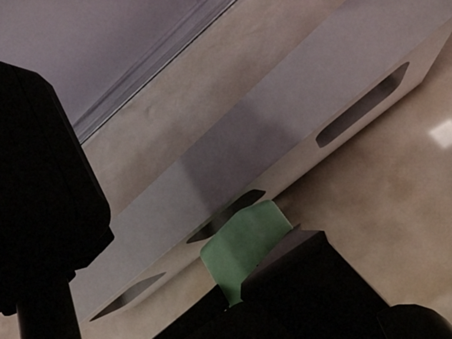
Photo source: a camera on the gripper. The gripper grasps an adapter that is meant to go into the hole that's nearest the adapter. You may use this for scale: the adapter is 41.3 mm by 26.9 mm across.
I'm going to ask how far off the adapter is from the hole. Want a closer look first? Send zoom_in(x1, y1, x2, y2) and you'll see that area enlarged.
zoom_in(140, 120, 330, 310)
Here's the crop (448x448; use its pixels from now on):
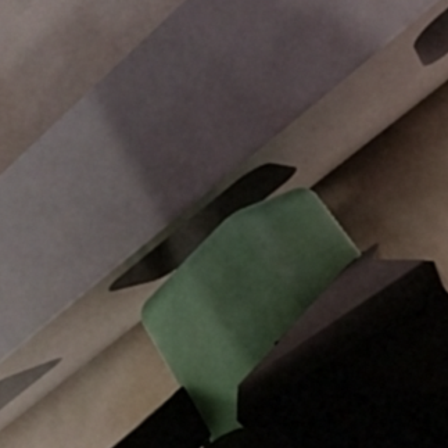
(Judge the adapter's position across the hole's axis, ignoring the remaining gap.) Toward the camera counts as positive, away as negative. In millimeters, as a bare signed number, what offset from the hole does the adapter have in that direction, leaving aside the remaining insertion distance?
6
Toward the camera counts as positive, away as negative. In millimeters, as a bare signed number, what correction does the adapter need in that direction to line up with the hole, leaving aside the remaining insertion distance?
-6
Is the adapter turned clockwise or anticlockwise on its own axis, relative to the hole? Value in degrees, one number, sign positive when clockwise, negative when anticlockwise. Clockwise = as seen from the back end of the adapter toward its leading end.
-24
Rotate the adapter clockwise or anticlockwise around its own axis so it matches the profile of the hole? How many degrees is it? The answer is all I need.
Clockwise, 24°
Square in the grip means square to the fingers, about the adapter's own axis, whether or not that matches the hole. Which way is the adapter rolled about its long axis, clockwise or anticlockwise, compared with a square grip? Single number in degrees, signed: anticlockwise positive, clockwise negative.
20
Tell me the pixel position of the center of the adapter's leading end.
(218, 246)
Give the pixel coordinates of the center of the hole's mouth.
(206, 228)
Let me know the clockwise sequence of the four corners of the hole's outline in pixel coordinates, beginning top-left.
(96, 295), (260, 161), (303, 168), (165, 278)
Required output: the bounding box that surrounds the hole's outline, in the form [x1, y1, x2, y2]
[96, 161, 303, 295]
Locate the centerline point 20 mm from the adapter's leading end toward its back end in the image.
(275, 333)
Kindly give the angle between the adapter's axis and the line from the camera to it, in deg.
80°
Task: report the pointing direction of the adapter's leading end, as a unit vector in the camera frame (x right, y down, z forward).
[-0.54, -0.76, 0.36]
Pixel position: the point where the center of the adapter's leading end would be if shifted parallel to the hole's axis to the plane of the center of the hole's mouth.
(203, 223)
